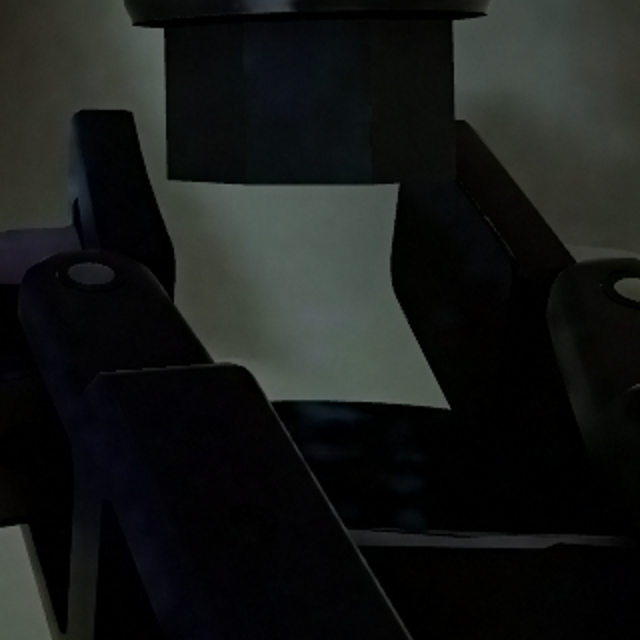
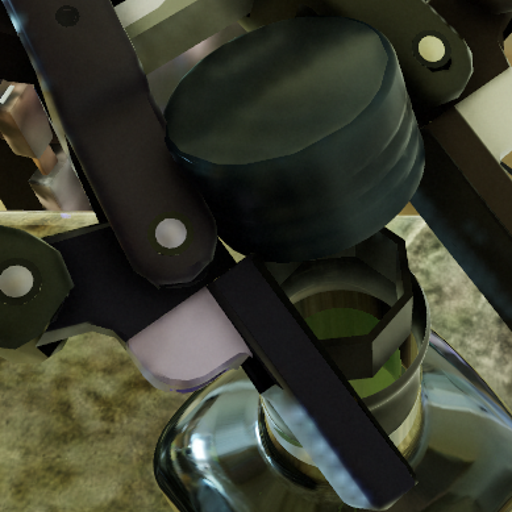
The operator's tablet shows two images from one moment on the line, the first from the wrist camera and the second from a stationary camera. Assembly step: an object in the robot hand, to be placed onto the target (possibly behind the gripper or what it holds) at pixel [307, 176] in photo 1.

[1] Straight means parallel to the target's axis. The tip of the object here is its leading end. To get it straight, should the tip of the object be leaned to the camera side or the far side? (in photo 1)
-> Lean it 21° to the camera side.
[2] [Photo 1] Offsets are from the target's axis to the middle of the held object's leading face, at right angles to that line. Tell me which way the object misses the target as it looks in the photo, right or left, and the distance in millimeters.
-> Right, 1.7 millimeters
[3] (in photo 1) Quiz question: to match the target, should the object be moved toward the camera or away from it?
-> Away from it
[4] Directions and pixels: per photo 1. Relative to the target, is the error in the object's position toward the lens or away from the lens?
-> Toward the lens
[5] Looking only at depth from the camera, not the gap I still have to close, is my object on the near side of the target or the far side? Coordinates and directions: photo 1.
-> It's on the near side.
